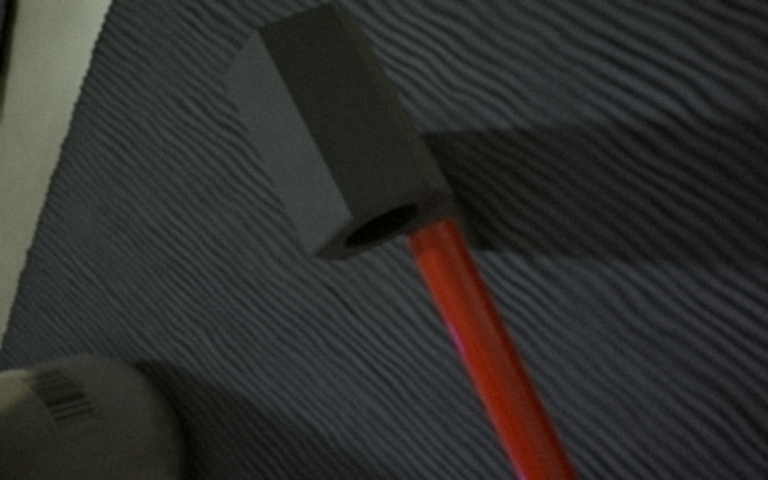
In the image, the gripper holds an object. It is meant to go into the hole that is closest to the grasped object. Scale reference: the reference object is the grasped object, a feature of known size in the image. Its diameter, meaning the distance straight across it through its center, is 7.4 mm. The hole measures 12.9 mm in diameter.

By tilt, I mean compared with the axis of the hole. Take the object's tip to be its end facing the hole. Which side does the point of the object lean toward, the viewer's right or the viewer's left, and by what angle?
The viewer's right, 2°

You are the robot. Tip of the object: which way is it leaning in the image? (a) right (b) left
a

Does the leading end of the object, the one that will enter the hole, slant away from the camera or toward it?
toward

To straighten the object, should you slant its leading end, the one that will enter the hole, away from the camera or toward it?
away

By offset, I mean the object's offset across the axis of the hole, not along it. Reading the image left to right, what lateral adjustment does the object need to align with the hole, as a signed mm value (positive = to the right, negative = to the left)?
-6 mm

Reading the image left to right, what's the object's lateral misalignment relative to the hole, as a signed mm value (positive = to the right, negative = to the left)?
+6 mm
